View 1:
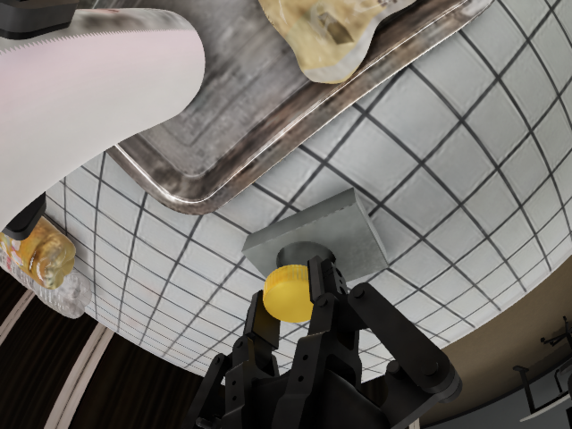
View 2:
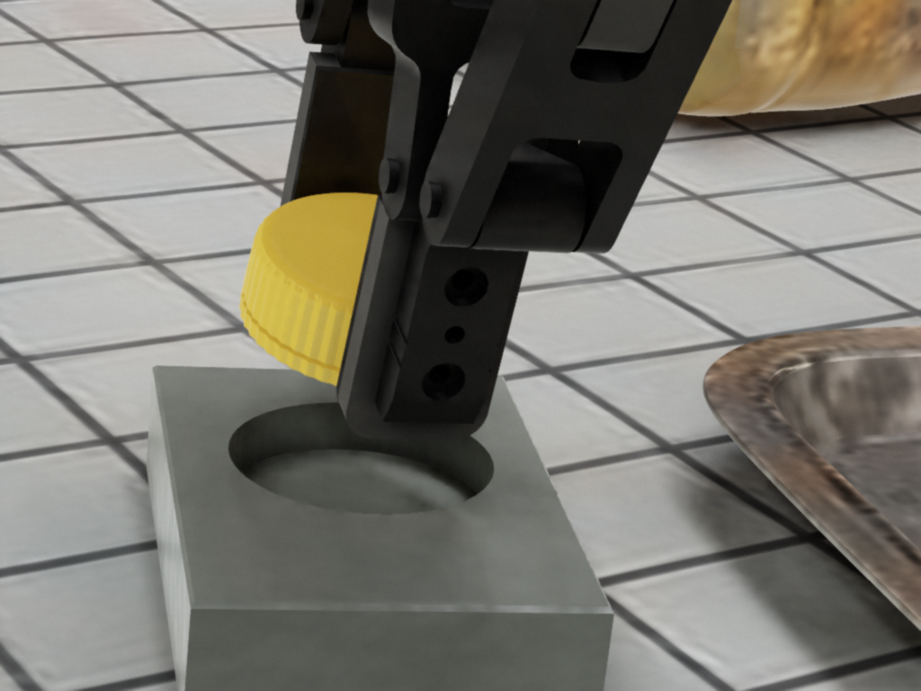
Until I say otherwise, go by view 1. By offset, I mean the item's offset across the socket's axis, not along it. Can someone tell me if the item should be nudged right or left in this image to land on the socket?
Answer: It should be nudged right.
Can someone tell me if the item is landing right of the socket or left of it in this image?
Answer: It's landing left of it.
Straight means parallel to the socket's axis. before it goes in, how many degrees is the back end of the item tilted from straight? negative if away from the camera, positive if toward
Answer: +9°
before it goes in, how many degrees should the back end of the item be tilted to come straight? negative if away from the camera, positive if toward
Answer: -9°
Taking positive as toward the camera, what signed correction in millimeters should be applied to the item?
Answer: +4.2 mm
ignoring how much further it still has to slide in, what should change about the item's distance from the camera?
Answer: make it closer
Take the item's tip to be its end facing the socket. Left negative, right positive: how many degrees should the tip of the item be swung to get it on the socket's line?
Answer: 6°
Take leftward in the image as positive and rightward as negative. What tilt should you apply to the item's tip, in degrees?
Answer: -6°
